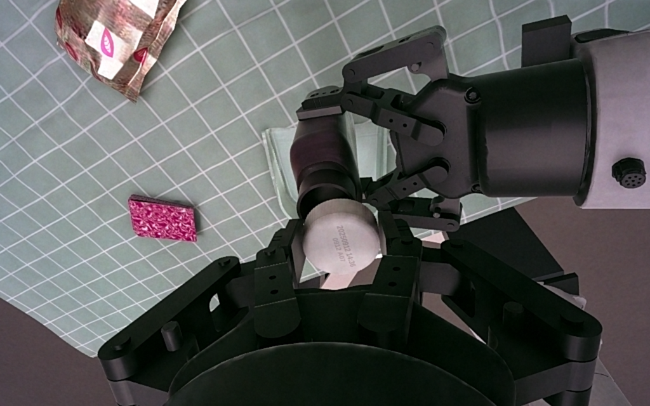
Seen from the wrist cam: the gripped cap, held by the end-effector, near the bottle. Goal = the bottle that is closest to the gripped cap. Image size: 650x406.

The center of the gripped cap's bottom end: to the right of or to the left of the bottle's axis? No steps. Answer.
Right
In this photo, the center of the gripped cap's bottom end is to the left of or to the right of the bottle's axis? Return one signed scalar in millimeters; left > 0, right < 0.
-8.5
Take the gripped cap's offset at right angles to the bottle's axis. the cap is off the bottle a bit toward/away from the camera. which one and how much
away, 5.9 mm
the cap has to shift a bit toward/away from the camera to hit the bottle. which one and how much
toward, 5.9 mm
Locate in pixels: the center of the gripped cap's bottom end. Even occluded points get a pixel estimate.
(340, 229)
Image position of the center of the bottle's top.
(326, 209)
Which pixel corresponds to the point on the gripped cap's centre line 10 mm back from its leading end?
(341, 240)
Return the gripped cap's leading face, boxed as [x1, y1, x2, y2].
[303, 198, 377, 256]
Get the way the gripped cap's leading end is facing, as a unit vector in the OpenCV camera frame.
[0.02, -0.54, 0.84]
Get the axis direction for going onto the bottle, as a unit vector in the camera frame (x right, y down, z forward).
[0.04, -0.55, 0.84]
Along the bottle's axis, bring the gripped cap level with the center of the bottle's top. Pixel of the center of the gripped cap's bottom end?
(340, 218)
